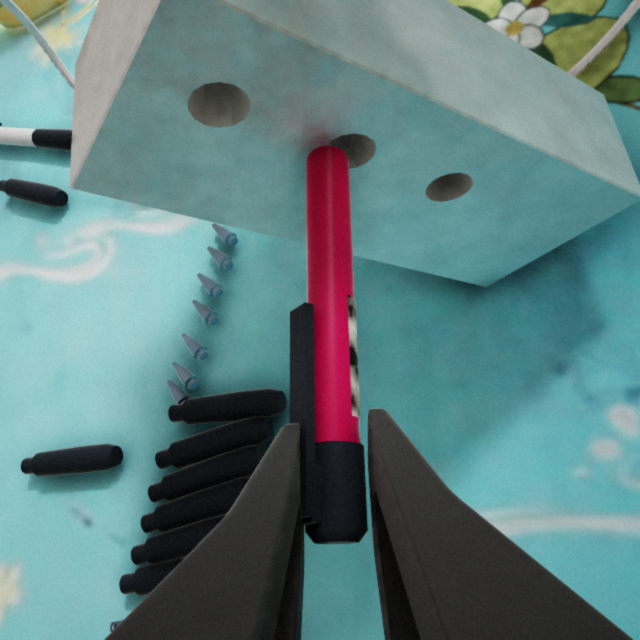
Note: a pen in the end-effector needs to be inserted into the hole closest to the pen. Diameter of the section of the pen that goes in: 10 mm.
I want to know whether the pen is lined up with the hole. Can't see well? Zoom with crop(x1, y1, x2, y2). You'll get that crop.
crop(220, 90, 410, 280)
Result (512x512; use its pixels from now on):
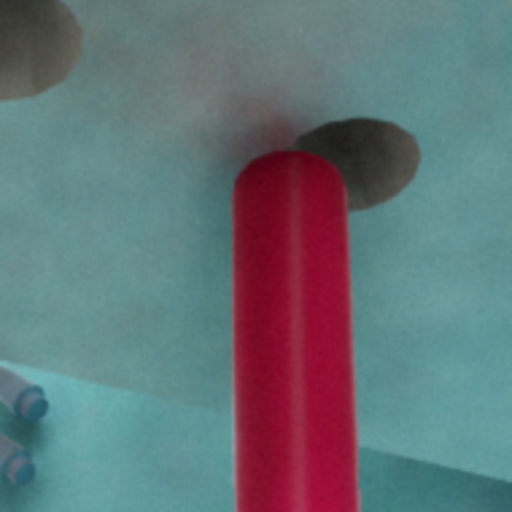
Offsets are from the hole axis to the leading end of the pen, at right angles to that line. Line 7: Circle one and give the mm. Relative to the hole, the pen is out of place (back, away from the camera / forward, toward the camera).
Forward, toward the camera, 2.2 mm
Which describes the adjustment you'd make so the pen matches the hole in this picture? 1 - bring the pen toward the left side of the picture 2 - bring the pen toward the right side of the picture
2
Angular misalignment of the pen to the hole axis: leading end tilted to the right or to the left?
Right
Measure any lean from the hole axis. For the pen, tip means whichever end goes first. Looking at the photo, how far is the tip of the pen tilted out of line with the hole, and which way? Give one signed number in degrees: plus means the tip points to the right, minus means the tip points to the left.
6°
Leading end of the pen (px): (288, 185)
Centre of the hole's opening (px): (348, 167)
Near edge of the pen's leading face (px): (281, 147)
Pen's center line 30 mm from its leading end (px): (296, 493)
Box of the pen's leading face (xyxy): [231, 147, 345, 220]
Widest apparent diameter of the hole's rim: 146 px
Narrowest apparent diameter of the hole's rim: 92 px
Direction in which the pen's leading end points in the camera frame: [-0.02, -0.92, 0.40]
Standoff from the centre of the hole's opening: 2.3 mm
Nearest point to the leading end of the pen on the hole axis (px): (352, 189)
